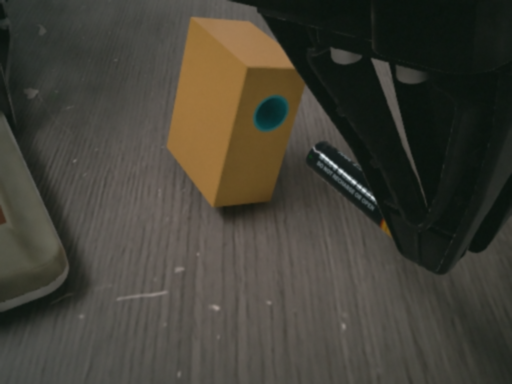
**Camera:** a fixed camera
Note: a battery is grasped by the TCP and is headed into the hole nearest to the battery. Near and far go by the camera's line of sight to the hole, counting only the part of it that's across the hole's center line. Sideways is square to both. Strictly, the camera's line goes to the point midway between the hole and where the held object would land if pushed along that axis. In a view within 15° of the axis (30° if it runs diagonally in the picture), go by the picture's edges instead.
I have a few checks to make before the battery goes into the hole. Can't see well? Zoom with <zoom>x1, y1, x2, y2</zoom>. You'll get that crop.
<zoom>200, 50, 400, 250</zoom>
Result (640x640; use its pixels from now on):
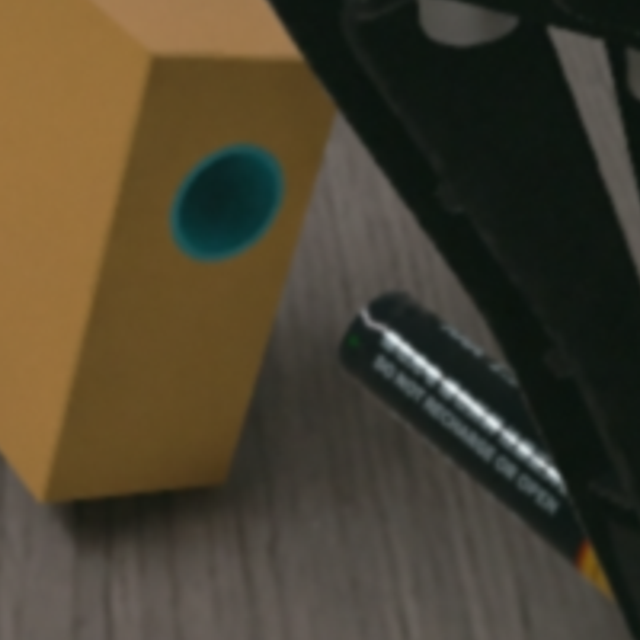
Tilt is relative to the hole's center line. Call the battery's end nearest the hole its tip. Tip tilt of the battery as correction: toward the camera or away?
As correction, the tip should be tilted 12° away from the camera.
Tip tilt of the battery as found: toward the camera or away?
As found, the tip is tilted 12° toward the camera.
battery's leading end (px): [372, 329]
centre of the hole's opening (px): [227, 204]
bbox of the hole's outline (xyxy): [178, 152, 276, 253]
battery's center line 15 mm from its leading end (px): [477, 415]
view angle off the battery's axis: 60 deg
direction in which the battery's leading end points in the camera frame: [-0.62, -0.58, 0.52]
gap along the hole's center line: 28 mm
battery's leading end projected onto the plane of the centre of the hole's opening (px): [234, 200]
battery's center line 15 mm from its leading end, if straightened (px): [459, 409]
